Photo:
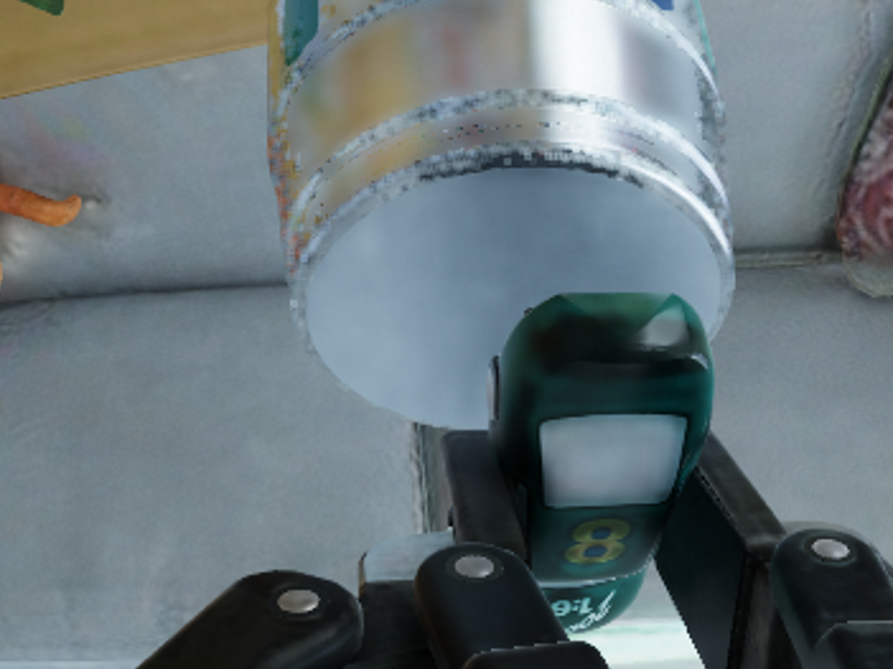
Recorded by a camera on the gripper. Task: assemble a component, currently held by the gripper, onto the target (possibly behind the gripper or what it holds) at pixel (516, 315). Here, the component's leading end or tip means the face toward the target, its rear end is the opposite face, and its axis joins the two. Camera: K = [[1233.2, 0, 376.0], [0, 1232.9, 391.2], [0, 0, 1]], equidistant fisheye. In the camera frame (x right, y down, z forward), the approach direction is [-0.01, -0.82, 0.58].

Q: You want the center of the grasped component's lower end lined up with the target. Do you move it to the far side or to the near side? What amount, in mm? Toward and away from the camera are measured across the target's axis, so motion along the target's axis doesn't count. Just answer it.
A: near side, 7.9 mm
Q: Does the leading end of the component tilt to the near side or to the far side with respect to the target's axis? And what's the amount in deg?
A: far side, 1.0 deg
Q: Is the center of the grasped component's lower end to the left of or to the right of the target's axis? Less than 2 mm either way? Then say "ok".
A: right
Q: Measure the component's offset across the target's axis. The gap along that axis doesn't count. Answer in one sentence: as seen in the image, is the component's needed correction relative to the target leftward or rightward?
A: Its needed correction is leftward.
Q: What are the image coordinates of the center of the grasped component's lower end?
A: (568, 452)
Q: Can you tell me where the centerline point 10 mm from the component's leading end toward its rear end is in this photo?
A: (578, 512)
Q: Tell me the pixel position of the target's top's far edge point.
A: (532, 435)
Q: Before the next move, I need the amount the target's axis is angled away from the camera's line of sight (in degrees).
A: 51.6 deg
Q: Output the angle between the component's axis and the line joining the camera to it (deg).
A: 57.2 deg
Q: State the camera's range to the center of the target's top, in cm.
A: 18.1 cm
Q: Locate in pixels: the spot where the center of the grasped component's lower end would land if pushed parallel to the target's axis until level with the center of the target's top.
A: (555, 343)
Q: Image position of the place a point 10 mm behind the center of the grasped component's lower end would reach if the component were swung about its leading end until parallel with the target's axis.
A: (576, 513)
